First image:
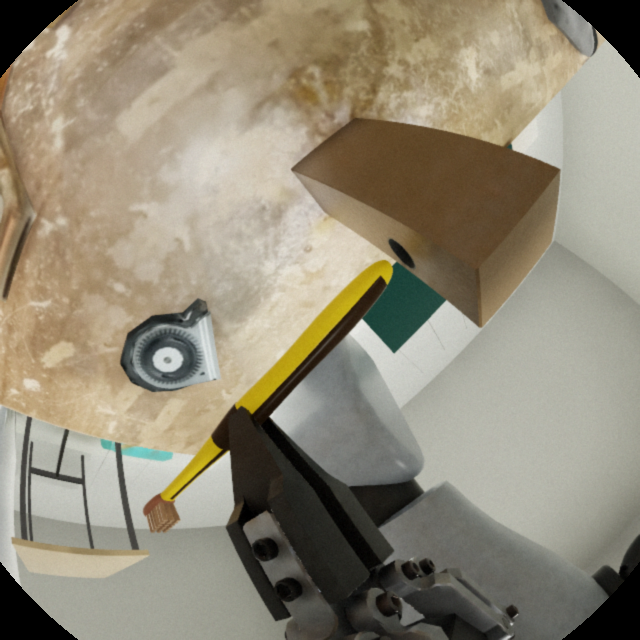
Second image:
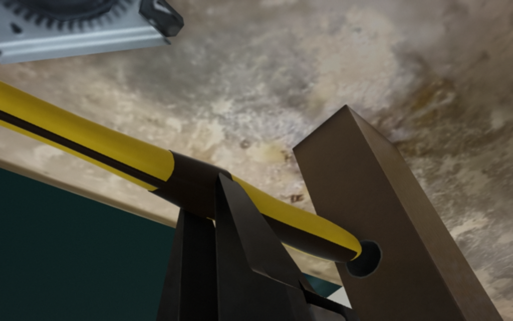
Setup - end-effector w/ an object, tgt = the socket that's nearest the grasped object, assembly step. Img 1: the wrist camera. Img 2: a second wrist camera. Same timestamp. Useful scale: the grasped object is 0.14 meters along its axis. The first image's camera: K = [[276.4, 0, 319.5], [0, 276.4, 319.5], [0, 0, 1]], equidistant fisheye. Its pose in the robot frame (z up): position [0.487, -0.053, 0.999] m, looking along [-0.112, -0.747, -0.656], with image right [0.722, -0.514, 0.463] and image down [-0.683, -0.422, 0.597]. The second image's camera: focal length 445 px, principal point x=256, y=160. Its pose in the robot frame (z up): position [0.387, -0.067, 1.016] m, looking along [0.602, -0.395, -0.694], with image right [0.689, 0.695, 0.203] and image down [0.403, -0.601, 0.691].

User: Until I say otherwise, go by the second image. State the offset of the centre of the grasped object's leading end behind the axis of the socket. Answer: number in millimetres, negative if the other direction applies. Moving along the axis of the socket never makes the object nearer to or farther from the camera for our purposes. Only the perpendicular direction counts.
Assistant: -0.1
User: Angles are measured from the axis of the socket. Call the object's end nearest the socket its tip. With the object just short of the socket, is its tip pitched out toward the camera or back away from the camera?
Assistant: Back away from the camera
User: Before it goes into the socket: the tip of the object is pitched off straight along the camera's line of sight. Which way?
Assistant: Away from the lens
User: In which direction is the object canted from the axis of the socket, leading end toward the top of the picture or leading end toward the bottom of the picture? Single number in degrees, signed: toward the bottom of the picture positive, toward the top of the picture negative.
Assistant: -1.8
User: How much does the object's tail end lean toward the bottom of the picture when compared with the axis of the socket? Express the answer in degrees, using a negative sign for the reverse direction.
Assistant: 1.8
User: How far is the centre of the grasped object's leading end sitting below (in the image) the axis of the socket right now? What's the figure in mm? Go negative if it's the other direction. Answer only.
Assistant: -0.4
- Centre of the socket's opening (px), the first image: x=401, y=253
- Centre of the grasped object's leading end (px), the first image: x=389, y=264
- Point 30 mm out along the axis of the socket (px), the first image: x=333, y=318
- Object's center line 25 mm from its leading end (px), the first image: x=335, y=322
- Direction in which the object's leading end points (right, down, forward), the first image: [0.68, -0.73, 0.01]
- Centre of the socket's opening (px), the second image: x=363, y=258
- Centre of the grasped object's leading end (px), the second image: x=354, y=253
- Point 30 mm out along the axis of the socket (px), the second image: x=305, y=230
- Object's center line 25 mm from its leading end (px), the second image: x=312, y=235
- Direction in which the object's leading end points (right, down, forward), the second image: [0.62, 0.34, 0.70]
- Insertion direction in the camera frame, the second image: [0.69, 0.40, 0.60]
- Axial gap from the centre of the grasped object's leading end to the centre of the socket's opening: 5.4 mm
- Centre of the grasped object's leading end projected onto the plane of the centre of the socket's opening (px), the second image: x=363, y=257
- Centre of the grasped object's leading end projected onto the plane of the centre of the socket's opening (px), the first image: x=401, y=252
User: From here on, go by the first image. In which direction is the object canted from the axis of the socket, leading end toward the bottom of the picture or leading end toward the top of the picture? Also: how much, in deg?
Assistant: 3.6° up
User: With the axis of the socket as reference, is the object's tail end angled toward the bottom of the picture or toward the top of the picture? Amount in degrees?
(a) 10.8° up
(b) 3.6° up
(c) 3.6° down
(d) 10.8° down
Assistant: c
